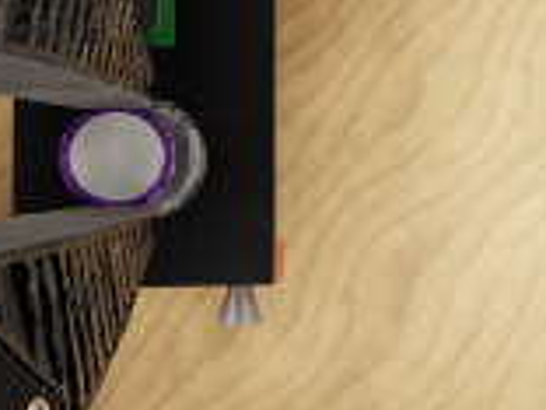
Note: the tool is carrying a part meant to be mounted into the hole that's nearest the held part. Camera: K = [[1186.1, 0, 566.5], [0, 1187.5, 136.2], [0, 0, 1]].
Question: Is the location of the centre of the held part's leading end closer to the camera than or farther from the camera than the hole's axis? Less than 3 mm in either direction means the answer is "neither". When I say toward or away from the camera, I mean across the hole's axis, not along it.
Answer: neither
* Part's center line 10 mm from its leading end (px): (116, 156)
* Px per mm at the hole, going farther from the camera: 5.6
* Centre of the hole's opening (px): (135, 158)
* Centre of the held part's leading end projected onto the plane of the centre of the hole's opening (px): (137, 156)

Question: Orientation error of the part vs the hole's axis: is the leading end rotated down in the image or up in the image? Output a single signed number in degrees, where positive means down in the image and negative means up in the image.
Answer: 1
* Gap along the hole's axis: 10.5 mm

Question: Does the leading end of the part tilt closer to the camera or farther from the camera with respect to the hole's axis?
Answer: Farther
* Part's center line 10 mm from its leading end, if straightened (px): (102, 157)
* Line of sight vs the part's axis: 3 degrees
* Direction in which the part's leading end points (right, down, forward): [-0.30, 0.03, 0.95]
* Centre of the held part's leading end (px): (120, 157)
